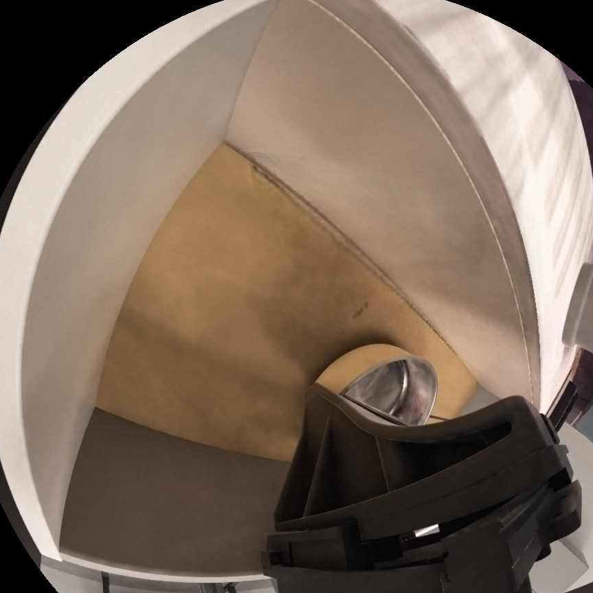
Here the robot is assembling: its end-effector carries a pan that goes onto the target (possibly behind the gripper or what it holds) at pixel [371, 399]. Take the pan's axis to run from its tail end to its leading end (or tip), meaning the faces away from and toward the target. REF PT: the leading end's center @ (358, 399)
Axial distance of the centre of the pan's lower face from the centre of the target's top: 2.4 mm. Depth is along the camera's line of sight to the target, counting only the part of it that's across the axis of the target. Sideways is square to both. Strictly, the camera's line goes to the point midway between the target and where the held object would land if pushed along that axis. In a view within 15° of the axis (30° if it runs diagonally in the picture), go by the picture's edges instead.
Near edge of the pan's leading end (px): (326, 367)
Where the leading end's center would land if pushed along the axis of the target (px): (356, 397)
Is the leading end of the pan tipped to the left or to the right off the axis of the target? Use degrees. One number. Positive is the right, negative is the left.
-1.3
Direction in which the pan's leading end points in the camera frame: [-0.47, -0.40, 0.79]
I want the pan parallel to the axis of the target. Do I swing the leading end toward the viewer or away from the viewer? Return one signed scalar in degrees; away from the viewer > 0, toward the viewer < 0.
-0.8
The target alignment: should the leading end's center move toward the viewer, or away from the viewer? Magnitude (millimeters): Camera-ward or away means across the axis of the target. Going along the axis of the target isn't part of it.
Away, 13.8 mm
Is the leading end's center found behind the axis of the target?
No
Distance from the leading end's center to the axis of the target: 15.3 mm
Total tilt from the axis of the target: 1.5°
